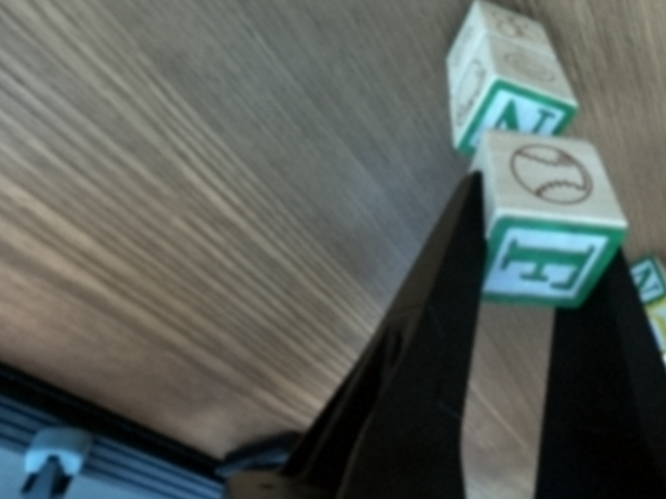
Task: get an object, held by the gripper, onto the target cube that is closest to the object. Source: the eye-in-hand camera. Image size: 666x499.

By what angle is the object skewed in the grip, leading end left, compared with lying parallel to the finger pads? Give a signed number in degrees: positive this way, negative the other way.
0

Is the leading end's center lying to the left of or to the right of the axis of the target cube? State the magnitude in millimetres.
Left, 1.5 mm

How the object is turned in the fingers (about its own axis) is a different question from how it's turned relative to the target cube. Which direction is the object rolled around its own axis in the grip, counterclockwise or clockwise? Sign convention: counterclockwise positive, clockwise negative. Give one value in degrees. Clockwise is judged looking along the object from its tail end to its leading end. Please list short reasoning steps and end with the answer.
Across its leading end, its midline runs from [469, 168] to [572, 181]
Square in the fingers, that would run from [473, 160] to [567, 189]
So it's rolled about 12° counterclockwise
Answer: 12

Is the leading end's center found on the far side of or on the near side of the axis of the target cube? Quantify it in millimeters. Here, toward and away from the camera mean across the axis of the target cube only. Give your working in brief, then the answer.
Leading end at [522, 175], target cube at [516, 129]
Gap along the axis ≈ 24.9 mm
Pushed straight on, it lands at [508, 119]
Its miss has a component of 11.8 px to the near side
Scale that way ≈ 2.53 px/mm
Offset = 11.8 / 2.53 = 4.7 mm
Answer: Near side, 4.7 mm

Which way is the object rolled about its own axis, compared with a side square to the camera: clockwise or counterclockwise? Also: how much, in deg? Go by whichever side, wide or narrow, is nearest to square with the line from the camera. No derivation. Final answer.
Clockwise, 27°

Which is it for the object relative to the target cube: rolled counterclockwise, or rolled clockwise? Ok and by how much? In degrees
Counterclockwise, 11°
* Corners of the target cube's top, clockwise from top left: [495, 78], [579, 108], [533, 173], [454, 150]
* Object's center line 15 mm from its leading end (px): [532, 217]
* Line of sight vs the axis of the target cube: 39°
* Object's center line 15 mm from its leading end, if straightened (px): [532, 217]
